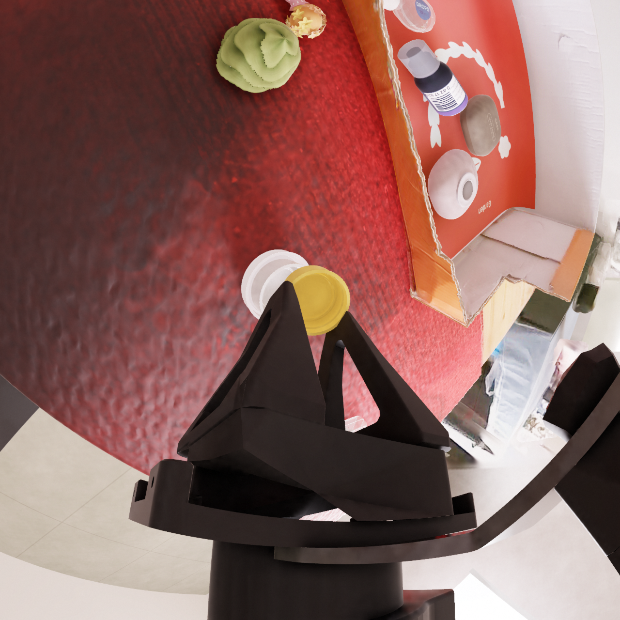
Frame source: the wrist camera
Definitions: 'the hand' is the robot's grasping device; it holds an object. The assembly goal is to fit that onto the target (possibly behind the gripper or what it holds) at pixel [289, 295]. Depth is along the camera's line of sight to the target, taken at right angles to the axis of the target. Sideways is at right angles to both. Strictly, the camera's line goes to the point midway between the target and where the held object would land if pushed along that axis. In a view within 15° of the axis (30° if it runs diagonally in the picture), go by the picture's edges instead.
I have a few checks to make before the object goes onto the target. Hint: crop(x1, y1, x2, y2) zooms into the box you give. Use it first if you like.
crop(220, 210, 380, 370)
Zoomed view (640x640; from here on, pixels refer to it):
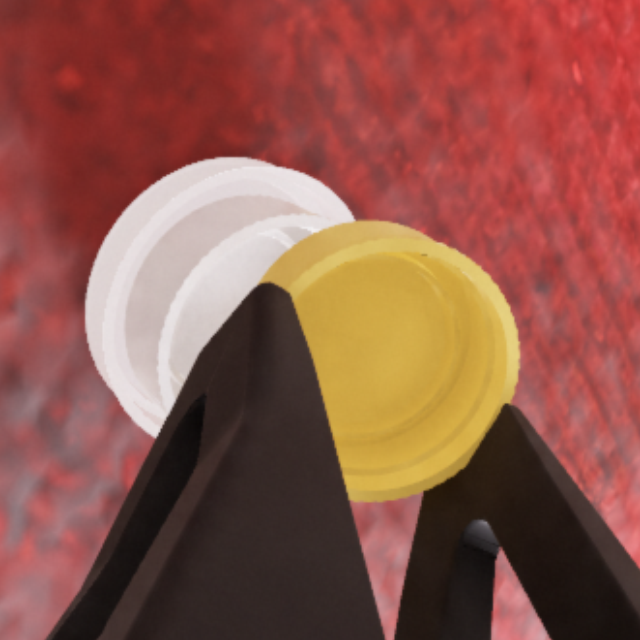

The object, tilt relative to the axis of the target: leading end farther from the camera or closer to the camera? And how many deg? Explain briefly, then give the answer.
Leading end at (358, 337)
10 mm back along its center line: (380, 365)
If it were straight, that would be at (405, 367)
The difference has a component of 18.6 px closer to the camera
At about 6.34 px/mm, that's 18.6 / 6.34 = 2.9 mm
Its back end leans asin(2.9 / 10) = 17° that way, so its leading end points farther from the camera
Final answer: Farther, 17°
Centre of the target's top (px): (278, 342)
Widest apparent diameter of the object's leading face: 244 px
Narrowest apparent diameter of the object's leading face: 221 px
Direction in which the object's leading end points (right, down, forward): [-0.26, -0.37, 0.89]
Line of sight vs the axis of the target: 38°
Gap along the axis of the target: 13.6 mm
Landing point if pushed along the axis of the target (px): (301, 299)
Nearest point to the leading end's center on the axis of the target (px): (333, 382)
